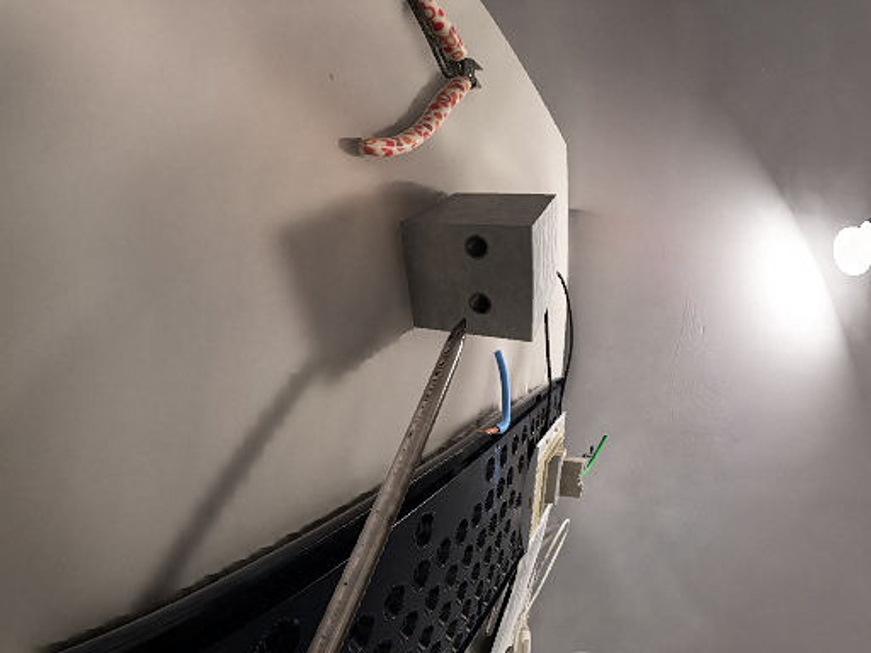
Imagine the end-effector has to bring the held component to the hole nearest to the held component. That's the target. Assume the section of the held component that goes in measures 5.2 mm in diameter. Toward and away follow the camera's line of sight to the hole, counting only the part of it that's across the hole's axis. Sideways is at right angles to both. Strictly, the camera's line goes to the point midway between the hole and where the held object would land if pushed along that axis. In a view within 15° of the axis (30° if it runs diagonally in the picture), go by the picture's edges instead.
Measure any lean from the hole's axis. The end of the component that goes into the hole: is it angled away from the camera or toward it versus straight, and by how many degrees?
Toward the camera, 9.4°
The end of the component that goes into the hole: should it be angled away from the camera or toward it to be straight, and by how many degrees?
Away from the camera, 9.4°
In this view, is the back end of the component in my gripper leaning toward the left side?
No
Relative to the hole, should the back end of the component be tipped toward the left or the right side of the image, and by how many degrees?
Toward the left side, 10.7 degrees
